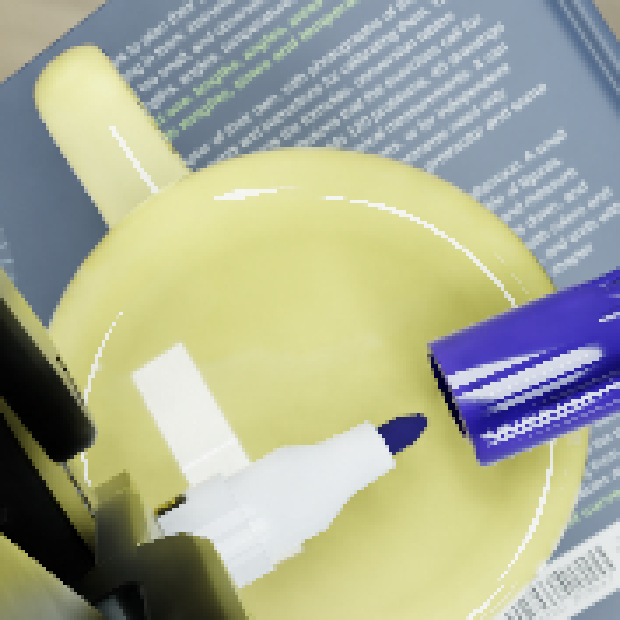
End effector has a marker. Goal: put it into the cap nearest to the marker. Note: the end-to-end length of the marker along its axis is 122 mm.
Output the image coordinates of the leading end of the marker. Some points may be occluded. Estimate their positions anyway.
(427, 417)

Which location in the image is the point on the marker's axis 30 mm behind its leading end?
(236, 525)

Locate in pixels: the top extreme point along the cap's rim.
(427, 351)

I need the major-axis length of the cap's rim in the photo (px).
94 px

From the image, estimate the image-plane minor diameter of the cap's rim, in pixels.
9 px

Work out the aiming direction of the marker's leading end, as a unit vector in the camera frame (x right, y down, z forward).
[0.87, -0.49, 0.02]

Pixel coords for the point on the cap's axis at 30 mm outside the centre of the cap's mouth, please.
(250, 472)

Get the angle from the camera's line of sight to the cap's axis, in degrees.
85°

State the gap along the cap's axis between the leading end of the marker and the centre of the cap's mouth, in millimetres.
4.0 mm

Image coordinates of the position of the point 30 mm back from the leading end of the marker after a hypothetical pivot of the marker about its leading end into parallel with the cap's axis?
(226, 497)

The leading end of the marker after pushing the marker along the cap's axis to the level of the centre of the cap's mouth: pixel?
(455, 406)

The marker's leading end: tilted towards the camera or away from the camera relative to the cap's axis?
Away

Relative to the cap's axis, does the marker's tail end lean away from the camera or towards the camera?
Towards

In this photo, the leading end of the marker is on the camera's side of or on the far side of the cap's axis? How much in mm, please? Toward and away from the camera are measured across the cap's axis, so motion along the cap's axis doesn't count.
Unclear from this view: probably between 9.0 mm to the camera's side and 13.0 mm to the far side. I'd look again from closer, or from another side.

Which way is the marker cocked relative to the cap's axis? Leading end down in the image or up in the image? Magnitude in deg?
Up, 8°
